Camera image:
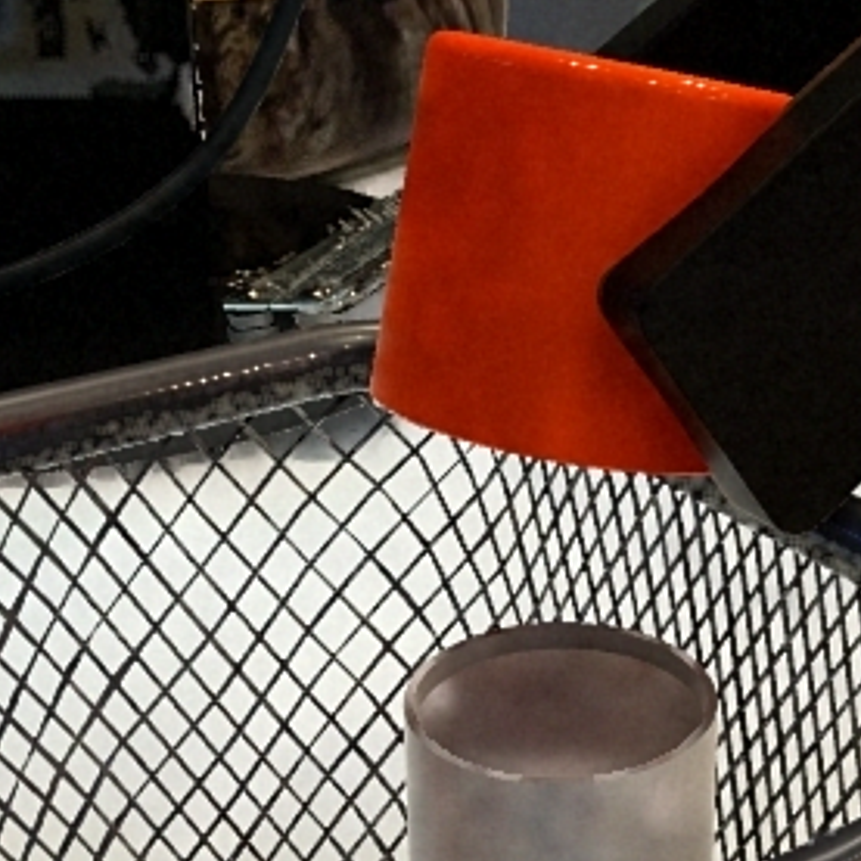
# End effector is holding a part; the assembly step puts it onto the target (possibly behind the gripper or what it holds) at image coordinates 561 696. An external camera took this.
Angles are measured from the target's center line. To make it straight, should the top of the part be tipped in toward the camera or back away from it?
It should be tipped 12 degrees in toward the camera.

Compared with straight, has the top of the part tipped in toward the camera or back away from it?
It has tipped 12 degrees back away from the camera.

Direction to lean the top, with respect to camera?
Toward the camera.

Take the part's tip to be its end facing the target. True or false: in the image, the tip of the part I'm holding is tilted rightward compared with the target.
False

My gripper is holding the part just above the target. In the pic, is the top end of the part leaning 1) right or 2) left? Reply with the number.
1

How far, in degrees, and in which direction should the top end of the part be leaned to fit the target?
10° to the left
